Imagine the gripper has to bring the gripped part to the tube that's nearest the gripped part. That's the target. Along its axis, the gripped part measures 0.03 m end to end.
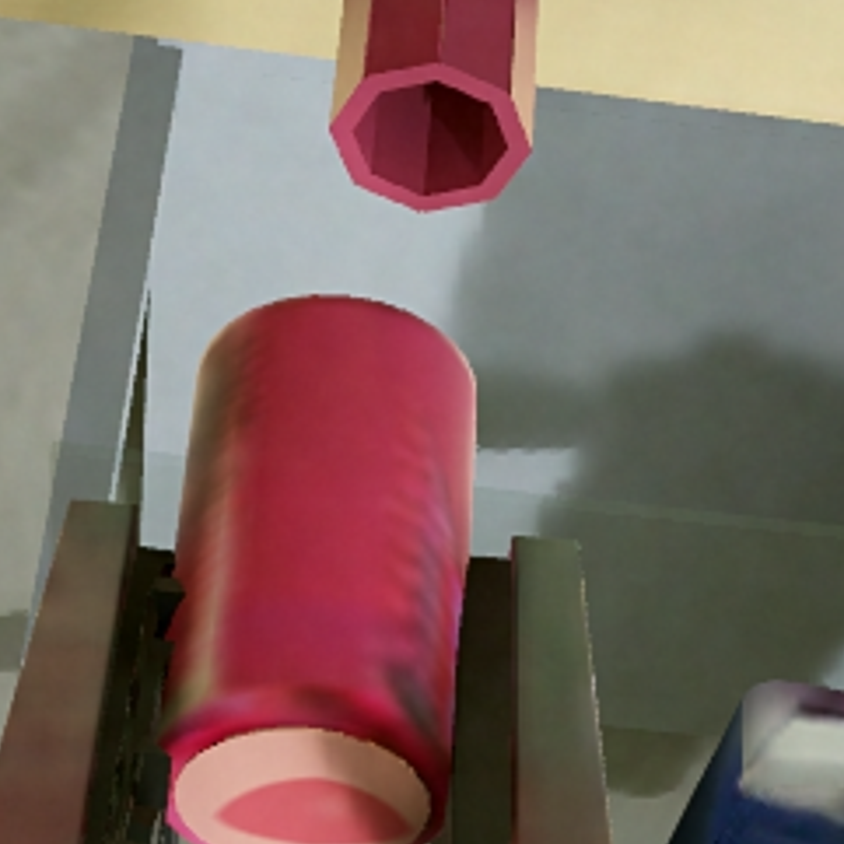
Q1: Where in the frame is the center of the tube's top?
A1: (431, 139)
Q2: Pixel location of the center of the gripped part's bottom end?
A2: (337, 386)
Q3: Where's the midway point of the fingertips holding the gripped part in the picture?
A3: (314, 659)
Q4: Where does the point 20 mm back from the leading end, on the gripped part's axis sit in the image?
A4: (314, 651)
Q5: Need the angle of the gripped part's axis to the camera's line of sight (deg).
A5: 48.4
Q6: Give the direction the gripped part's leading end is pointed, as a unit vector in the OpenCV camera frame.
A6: [0.02, -0.78, 0.62]
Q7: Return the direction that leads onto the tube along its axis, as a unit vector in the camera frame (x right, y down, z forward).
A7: [0.03, -0.77, 0.64]
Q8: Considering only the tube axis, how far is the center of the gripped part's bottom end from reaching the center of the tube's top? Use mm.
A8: 18.3 mm
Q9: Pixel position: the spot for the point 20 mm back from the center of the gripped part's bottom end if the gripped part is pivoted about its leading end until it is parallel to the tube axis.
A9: (310, 648)
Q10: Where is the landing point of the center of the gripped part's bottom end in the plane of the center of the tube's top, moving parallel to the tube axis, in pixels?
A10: (358, 178)
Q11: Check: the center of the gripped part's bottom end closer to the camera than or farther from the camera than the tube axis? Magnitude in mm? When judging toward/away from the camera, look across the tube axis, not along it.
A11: 4.0 mm farther
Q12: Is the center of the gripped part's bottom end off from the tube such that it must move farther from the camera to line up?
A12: no
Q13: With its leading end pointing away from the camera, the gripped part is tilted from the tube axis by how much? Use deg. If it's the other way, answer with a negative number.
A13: -0.9
